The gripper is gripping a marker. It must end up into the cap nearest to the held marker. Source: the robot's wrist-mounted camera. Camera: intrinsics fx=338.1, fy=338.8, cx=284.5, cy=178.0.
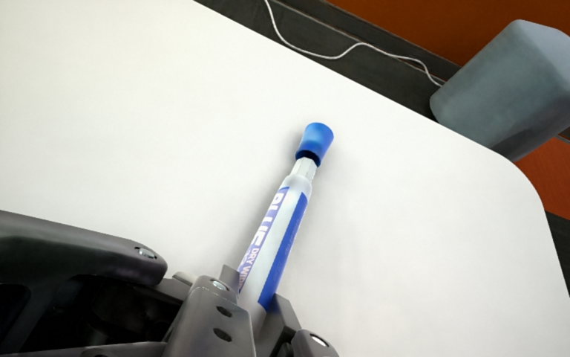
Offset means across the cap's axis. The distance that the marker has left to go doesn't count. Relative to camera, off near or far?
Far

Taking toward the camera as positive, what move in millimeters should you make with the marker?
2 mm
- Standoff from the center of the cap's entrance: 4 mm
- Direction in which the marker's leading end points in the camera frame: [0.29, -0.58, 0.76]

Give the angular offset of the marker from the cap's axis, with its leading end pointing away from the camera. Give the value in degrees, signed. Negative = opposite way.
11

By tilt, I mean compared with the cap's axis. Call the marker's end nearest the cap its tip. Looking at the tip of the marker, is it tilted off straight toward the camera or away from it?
Away
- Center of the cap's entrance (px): (307, 159)
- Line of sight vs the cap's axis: 47 degrees
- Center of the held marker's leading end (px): (306, 166)
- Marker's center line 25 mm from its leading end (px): (294, 193)
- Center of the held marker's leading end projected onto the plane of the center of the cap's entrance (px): (308, 162)
